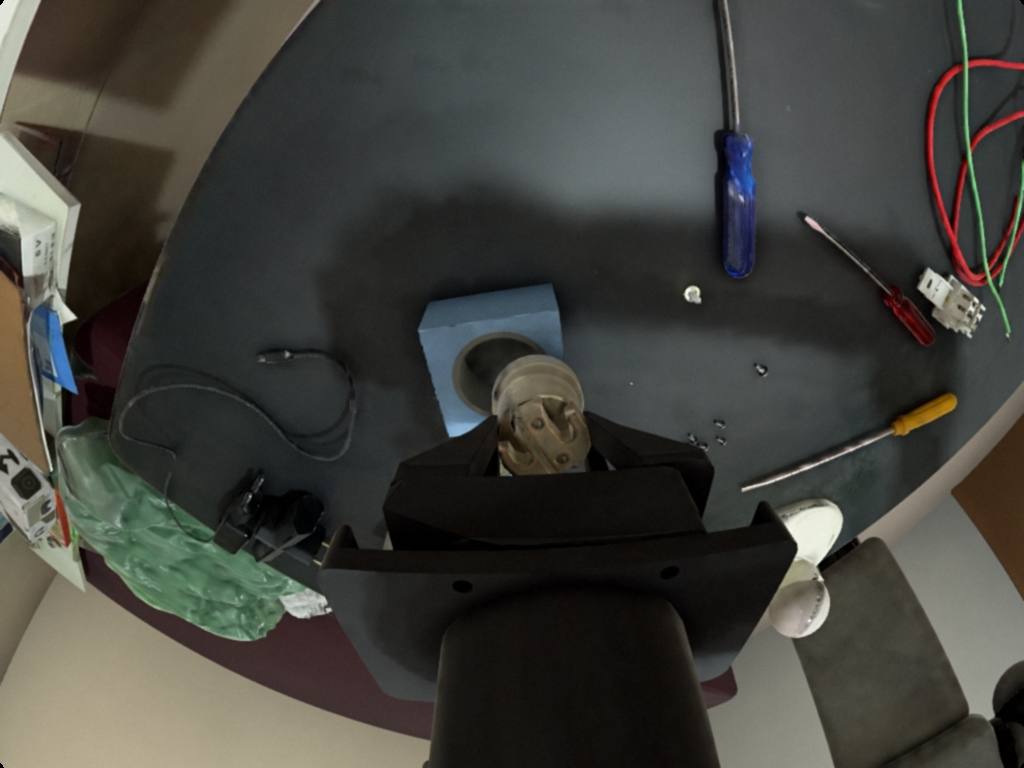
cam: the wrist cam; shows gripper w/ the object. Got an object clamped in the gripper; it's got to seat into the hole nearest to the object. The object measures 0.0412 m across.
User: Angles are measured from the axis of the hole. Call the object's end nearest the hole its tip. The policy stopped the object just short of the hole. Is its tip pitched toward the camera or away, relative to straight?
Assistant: Its tip is pitched away from the camera.
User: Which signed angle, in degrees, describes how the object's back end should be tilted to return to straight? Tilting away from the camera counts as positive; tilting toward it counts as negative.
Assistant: +9°
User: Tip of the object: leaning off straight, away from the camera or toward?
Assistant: Away
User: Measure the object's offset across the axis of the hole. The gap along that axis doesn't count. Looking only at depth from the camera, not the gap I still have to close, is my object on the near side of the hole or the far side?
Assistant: It's on the far side.
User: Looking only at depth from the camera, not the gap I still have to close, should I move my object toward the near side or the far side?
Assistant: Toward the near side.
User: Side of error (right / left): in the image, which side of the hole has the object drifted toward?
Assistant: Right
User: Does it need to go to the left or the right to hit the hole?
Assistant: left
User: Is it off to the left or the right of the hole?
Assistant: right
